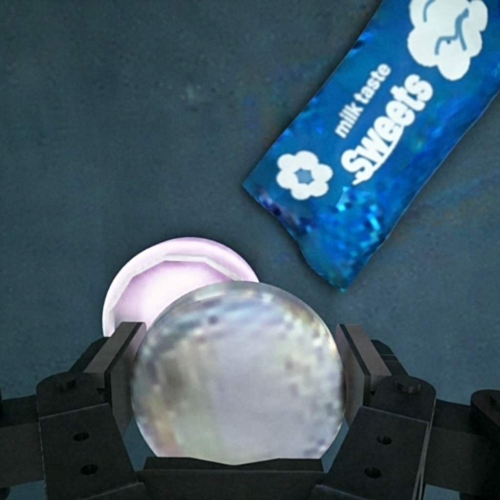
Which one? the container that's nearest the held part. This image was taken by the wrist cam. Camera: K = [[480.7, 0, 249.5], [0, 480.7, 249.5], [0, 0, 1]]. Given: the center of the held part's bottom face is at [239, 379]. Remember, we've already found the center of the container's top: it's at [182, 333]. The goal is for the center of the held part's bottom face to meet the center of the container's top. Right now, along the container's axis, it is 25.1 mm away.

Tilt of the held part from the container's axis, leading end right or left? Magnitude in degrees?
Right, 0.6°

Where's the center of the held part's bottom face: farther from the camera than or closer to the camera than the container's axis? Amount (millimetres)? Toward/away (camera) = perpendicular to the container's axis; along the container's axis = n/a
Farther, 3 mm

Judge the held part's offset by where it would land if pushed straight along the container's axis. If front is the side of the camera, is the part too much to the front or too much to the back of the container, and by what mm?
Too much to the back, 3 mm.

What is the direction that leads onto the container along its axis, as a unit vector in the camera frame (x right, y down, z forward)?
[-0.03, -0.12, 0.99]

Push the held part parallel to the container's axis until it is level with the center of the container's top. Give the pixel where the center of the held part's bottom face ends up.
[238, 351]

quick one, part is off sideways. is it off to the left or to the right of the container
to the right

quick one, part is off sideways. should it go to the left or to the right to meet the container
to the left

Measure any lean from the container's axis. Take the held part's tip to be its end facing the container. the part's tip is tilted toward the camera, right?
yes

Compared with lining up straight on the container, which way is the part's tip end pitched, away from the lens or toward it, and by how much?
Toward the lens, 6.2°

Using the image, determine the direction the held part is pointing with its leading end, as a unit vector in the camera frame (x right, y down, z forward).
[0.00, -0.22, 0.98]

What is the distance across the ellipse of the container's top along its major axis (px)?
159 px

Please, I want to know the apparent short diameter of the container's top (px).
151 px

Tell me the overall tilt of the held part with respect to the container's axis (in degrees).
6.2°

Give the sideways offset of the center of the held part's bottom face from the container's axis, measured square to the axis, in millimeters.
20 mm
